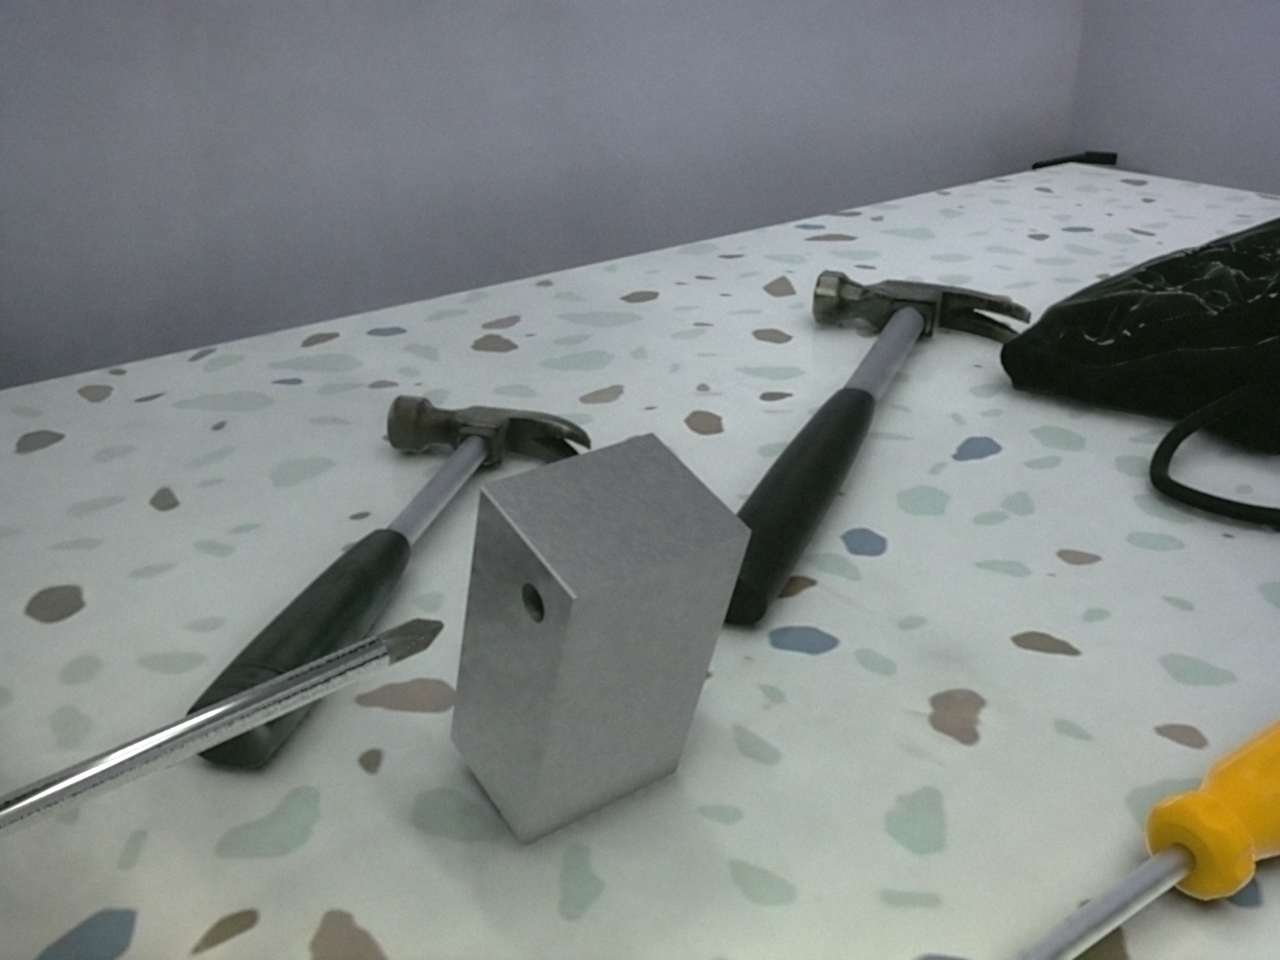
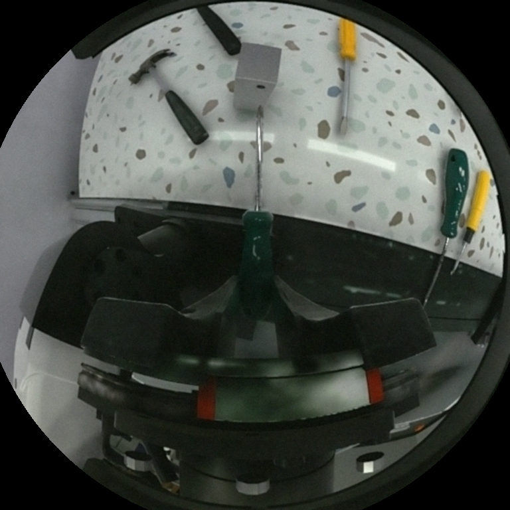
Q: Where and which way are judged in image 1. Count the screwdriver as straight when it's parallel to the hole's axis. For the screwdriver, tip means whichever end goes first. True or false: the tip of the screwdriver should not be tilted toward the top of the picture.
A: True
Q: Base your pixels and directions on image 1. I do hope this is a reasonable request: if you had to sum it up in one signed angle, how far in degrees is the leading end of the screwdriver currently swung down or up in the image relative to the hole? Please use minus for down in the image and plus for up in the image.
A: +3°
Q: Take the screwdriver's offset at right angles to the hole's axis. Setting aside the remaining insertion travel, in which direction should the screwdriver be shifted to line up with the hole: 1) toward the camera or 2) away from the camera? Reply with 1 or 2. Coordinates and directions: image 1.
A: 2
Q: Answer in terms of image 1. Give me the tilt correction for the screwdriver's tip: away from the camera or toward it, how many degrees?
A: Toward the camera, 5°
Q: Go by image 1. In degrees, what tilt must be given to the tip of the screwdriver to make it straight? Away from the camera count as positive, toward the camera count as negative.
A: -5°
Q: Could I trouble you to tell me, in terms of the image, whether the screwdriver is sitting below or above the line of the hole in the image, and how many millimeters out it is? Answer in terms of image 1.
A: Above, 1.7 mm
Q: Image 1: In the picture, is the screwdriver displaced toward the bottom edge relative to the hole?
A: No
